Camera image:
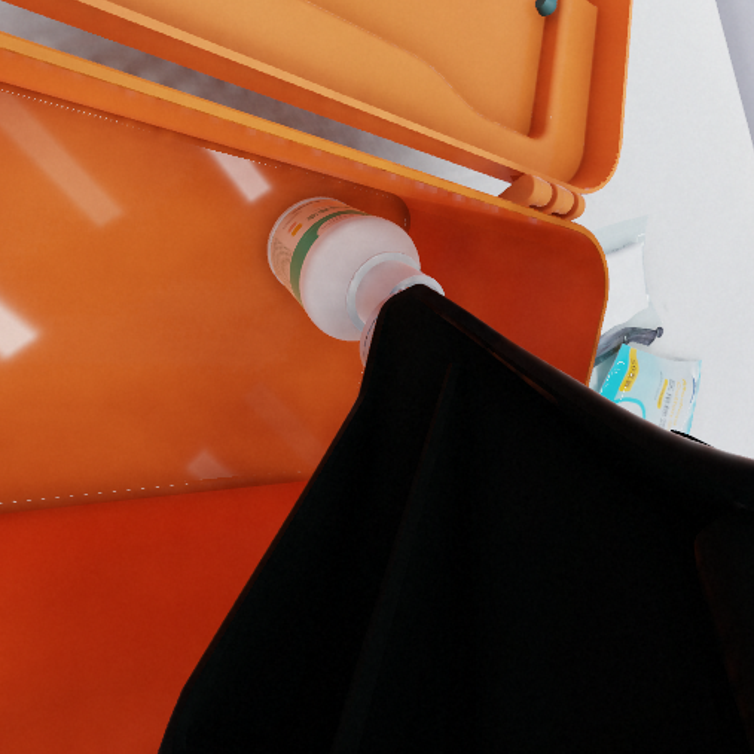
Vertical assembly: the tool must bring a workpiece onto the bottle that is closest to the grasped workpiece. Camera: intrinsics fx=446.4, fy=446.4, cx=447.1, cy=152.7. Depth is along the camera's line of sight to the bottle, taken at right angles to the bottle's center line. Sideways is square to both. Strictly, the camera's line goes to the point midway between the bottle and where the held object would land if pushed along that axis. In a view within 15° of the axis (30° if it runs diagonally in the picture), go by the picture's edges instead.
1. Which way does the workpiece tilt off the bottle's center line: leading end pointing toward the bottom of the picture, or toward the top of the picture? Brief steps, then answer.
Leading end at (406, 334)
10 mm back along its center line: (423, 351)
If it were straight, that would be at (424, 348)
The difference has a component of 3.2 px toward the bottom of the picture
At about 4.06 px/mm, that's 3.2 / 4.06 = 0.8 mm
Its rear end leans asin(0.8 / 10) = 5° that way, so its leading end points toward the top of the picture
Answer: Up

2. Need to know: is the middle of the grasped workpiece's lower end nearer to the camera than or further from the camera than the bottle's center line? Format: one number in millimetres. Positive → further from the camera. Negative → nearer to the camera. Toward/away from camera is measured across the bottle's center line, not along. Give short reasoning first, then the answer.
Leading end at (406, 334), bottle at (414, 313)
Gap along the axis ≈ 5.3 mm
Pushed straight on, it lands at (398, 327)
Its miss has a component of 5.8 px nearer to the camera
Scale that way ≈ 2.75 px/mm
Offset = 5.8 / 2.75 = 2.1 mm
Answer: -2.1

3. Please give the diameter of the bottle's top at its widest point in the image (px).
81

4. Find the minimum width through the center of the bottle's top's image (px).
61

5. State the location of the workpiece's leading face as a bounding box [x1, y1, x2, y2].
[359, 286, 449, 382]

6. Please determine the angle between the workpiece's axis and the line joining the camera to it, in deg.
38

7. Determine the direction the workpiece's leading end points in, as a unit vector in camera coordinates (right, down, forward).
[-0.51, -0.12, 0.85]

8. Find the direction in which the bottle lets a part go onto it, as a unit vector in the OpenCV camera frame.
[-0.55, -0.05, 0.83]

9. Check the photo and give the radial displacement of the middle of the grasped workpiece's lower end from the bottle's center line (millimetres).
6.2
